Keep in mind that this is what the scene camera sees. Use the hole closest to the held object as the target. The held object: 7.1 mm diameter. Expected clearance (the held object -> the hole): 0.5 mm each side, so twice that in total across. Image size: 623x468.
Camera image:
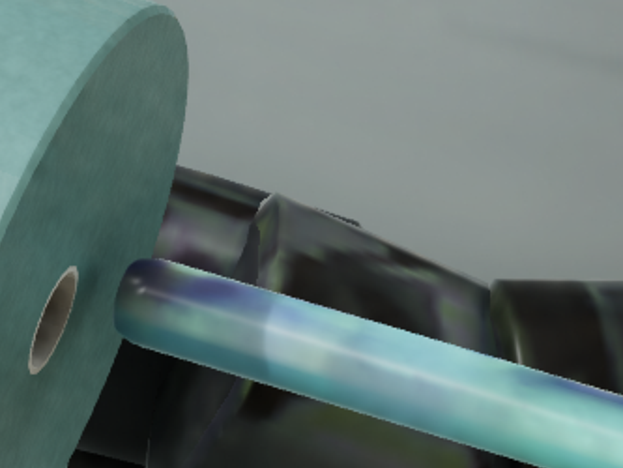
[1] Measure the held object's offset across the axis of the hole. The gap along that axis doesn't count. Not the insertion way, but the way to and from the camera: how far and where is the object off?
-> 6.9 mm too far from the camera

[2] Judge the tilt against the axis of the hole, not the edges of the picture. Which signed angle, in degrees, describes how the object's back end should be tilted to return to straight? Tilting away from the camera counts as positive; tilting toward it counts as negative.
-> +4°

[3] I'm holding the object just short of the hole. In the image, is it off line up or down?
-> up

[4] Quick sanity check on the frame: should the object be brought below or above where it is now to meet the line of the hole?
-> Below

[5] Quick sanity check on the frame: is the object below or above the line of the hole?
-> Above

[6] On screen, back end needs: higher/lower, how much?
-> Lower, 4°
